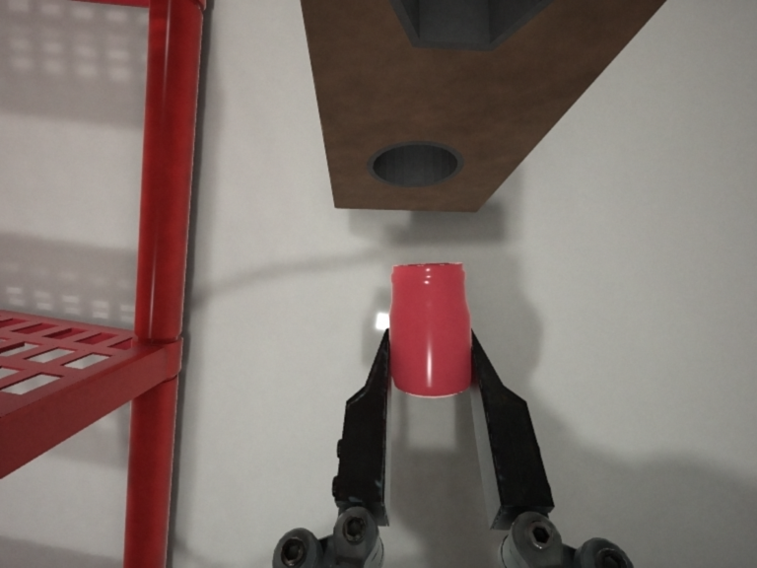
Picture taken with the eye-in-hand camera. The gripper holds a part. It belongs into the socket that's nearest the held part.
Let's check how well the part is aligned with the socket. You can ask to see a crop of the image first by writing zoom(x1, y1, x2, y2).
zoom(160, 70, 600, 510)
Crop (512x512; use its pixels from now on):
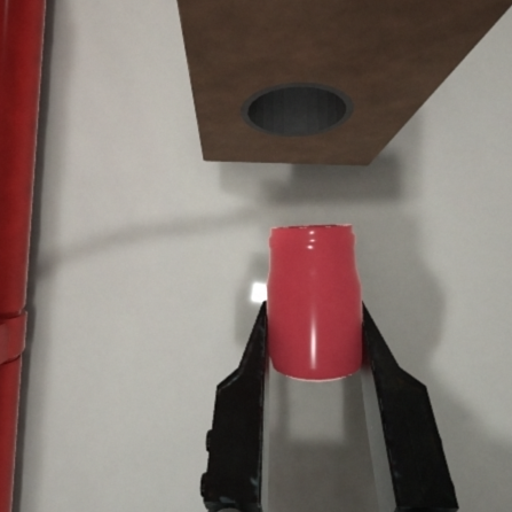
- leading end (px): [311, 226]
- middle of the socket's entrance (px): [296, 113]
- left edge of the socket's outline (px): [247, 115]
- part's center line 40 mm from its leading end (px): [315, 361]
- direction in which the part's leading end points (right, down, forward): [-0.05, -1.00, -0.08]
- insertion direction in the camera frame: [0.01, -0.99, 0.17]
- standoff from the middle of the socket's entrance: 33.7 mm
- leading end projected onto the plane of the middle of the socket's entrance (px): [309, 117]
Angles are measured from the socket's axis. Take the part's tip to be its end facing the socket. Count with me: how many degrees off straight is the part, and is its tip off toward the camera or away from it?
14 degrees, toward the camera.
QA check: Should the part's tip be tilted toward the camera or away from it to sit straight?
The tip should be tilted 14° away from the camera.
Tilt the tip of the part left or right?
Right
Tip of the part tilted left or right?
Left
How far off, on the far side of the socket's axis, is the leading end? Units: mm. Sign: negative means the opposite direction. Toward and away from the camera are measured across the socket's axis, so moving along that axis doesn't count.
3.1
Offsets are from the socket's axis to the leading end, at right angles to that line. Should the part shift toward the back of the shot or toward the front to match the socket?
Toward the front
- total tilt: 14 degrees
